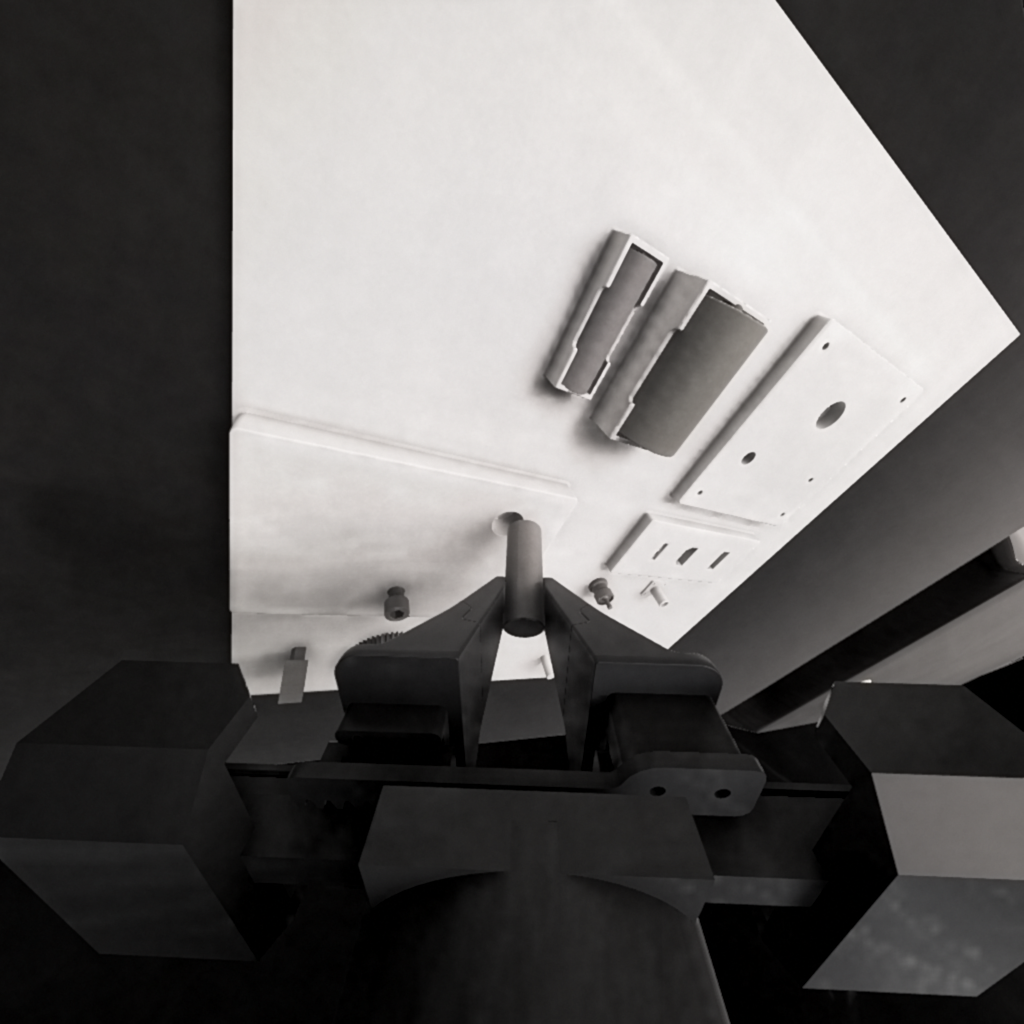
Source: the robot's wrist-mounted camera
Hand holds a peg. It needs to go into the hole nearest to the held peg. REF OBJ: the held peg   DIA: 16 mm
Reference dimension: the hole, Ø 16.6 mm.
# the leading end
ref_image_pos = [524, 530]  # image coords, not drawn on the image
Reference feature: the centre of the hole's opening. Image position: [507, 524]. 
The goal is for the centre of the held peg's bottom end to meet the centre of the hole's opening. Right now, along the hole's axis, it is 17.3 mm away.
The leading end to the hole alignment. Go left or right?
Left
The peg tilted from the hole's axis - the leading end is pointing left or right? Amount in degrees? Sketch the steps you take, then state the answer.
Leading end at [524, 530]
30 mm back along its center line: [524, 585]
If it were straight, that would be at [545, 580]
The difference has a component of 21.5 px left
At about 2.43 px/mm, that's 21.5 / 2.43 = 8.8 mm
Its rear end leans asin(8.8 / 30) = 17° that way, so its leading end points right
Final answer: Right, 17°
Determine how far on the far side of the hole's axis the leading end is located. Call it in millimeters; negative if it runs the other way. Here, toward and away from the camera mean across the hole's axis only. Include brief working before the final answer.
Leading end at [524, 530], hole at [507, 524]
Gap along the axis ≈ 17.3 mm
Pushed straight in, it lands at [514, 506]
Its miss has a component of 13.6 px towards the camera
Scale that way ≈ 1.4 px/mm
Offset = 13.6 / 1.4 = 9.7 mm
Final answer: -9.7
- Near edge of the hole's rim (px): [503, 513]
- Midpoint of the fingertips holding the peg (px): [526, 584]
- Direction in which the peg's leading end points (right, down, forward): [0.03, -0.72, 0.69]
